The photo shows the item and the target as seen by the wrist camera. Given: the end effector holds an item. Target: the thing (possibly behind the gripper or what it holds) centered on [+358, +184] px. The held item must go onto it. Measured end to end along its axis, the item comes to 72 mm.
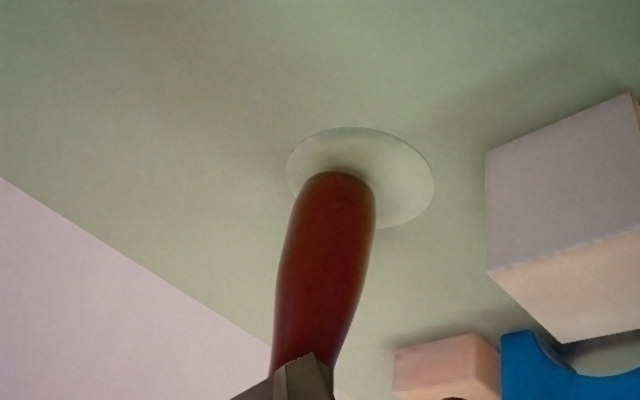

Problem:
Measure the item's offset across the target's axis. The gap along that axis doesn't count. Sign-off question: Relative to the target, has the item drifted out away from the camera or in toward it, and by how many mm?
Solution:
Out away from the camera, 1.5 mm
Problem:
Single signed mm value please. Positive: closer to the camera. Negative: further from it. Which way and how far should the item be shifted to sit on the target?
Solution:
1.5
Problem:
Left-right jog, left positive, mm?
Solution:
-4.0 mm
